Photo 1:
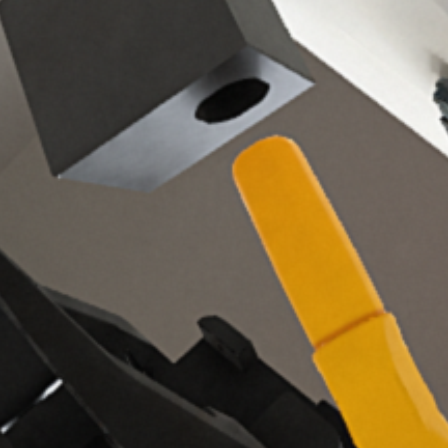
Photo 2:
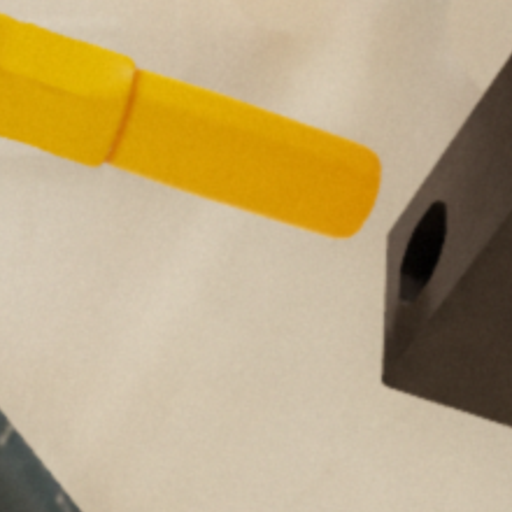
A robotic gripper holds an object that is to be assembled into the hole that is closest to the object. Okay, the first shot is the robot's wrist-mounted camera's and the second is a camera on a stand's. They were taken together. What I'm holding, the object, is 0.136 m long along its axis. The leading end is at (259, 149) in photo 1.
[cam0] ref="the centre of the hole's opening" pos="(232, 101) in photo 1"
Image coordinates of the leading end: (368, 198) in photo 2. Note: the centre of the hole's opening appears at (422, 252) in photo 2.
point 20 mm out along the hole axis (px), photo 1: (285, 215)
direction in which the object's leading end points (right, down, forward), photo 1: [-0.44, -0.80, 0.40]
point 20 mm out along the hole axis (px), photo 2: (260, 198)
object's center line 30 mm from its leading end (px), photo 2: (123, 117)
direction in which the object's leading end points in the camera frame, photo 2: [0.95, 0.30, 0.12]
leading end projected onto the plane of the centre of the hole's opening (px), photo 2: (427, 218)
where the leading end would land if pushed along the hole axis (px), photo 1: (241, 110)

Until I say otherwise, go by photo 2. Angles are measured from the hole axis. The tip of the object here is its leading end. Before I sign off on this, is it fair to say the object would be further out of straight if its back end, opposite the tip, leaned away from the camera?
Yes

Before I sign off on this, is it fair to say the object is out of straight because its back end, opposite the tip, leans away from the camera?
Yes

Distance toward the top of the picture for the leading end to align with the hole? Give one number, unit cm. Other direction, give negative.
-0.39

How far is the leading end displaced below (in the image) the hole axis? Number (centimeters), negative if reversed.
-0.39

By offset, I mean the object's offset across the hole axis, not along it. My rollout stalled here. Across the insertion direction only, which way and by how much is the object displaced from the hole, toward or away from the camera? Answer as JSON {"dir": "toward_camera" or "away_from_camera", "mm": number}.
{"dir": "away_from_camera", "mm": 2.7}

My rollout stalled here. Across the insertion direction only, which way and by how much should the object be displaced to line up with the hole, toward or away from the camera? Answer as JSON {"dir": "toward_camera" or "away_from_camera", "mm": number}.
{"dir": "toward_camera", "mm": 2.7}

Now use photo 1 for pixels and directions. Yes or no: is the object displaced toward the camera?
No
